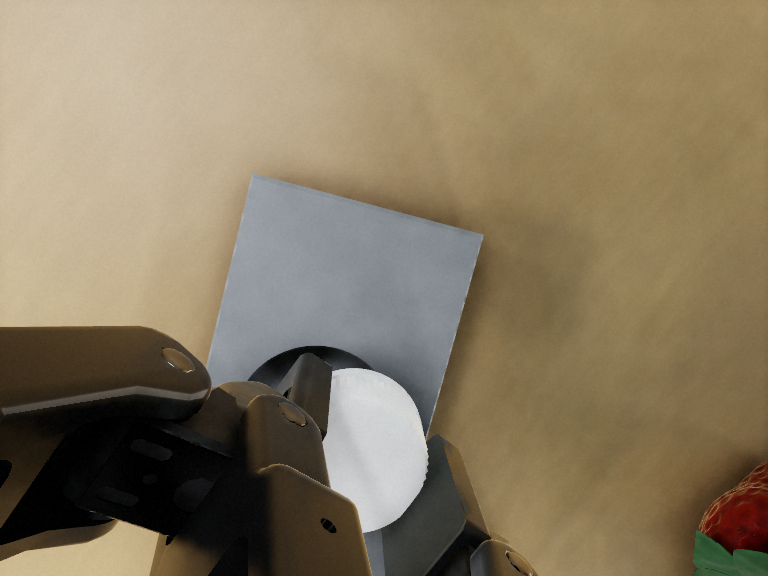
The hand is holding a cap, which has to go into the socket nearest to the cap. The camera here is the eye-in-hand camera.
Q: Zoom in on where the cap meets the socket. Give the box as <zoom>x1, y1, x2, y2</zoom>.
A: <zoom>130, 156, 550, 576</zoom>
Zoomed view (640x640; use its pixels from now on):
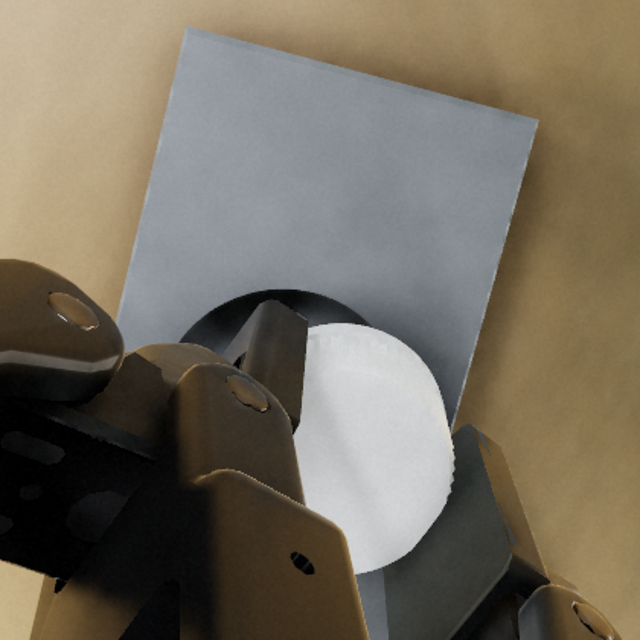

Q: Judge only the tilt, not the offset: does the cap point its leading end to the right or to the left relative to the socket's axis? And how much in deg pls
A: right, 3°

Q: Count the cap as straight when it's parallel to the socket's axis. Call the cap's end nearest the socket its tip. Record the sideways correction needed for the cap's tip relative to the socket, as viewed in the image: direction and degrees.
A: Left, 3°

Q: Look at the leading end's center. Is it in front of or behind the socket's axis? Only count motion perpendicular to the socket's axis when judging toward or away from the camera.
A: behind

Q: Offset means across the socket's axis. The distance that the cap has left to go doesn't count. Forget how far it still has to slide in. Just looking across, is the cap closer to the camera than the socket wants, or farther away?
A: farther away

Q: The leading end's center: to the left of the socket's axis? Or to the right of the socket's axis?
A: right

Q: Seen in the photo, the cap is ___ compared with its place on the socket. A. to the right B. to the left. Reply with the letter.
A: A

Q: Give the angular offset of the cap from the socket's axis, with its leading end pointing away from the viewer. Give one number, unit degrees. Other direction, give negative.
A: -2

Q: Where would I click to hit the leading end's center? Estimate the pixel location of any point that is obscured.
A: (339, 424)

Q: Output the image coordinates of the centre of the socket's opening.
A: (281, 408)

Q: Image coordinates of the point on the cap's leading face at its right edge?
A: (443, 412)

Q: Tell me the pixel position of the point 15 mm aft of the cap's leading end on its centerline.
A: (341, 469)

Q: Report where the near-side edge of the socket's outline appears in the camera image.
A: (267, 289)

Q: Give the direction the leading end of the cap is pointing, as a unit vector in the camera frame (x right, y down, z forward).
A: [-0.06, -0.18, 0.98]

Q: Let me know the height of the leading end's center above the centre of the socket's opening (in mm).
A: 1.8 mm

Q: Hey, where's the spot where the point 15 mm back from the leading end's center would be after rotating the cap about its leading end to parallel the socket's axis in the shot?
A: (347, 464)

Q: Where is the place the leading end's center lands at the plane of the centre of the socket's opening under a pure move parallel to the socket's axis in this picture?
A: (338, 419)
